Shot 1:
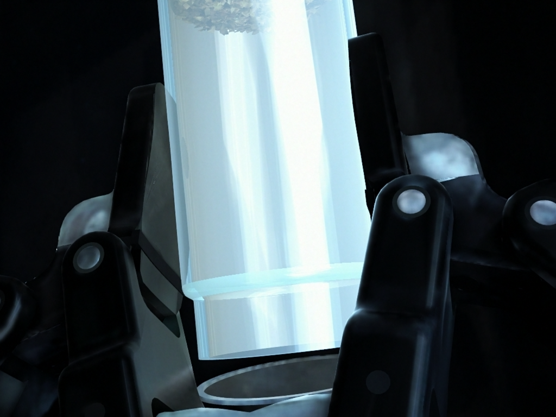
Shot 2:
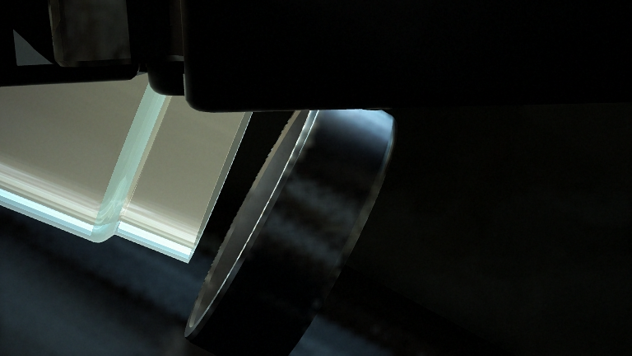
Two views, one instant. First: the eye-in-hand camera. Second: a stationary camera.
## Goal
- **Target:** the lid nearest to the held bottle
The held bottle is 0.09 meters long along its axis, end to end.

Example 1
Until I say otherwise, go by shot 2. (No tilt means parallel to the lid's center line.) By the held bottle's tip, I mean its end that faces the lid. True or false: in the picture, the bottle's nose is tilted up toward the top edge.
True

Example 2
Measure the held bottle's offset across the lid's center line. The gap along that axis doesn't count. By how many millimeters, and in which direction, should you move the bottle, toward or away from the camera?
0.6 mm toward the camera

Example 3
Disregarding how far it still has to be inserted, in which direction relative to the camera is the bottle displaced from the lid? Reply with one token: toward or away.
away

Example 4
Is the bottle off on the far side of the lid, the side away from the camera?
Yes

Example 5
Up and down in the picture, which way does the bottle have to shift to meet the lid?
Down

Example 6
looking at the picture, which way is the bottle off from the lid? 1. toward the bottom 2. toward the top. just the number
2
